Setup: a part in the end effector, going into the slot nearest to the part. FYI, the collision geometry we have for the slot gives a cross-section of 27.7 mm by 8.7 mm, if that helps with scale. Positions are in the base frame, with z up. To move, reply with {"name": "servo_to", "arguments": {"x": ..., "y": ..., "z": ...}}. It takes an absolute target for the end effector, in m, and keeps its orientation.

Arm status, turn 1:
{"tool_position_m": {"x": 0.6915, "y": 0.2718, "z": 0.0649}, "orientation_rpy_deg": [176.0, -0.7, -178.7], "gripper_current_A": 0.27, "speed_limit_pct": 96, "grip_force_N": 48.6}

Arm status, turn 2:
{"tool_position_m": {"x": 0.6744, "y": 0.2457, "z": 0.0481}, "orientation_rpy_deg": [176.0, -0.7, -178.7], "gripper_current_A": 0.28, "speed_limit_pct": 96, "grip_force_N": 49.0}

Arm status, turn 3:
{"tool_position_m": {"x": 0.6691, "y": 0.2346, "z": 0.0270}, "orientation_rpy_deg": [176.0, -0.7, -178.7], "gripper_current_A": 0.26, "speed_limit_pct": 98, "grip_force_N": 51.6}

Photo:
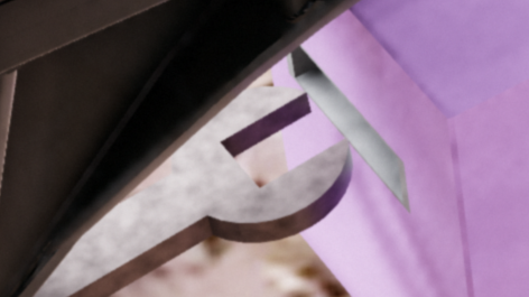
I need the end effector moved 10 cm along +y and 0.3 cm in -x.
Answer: {"name": "servo_to", "arguments": {"x": 0.6661, "y": 0.3346, "z": 0.0270}}

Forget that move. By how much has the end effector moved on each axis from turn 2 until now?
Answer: {"x": -0.0053, "y": -0.0111, "z": -0.0211}

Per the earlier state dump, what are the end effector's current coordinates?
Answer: {"x": 0.6691, "y": 0.2346, "z": 0.0270}
